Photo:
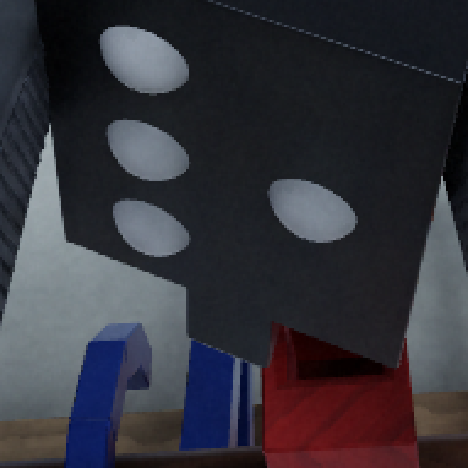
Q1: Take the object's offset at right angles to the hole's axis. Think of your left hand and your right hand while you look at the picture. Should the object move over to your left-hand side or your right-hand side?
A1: It should move over to the right-hand side.
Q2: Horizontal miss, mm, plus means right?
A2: -9 mm
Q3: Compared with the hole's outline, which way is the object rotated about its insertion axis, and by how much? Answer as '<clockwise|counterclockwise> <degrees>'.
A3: clockwise 20
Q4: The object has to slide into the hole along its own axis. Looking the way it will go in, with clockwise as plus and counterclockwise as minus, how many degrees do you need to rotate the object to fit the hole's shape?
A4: -20°
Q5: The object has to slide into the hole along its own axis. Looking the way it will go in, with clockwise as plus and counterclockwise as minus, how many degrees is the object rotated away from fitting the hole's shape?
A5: +20°
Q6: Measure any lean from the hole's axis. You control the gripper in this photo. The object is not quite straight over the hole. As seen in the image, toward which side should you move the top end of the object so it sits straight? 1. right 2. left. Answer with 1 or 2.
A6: 2
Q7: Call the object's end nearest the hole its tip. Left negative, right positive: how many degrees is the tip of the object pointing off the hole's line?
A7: -8°
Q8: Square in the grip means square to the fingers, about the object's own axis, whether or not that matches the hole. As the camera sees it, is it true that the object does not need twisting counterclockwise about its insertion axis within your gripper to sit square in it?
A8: No
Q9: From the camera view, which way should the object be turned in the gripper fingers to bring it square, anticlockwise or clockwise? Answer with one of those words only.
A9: anticlockwise
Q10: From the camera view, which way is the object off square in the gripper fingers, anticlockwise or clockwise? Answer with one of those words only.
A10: clockwise
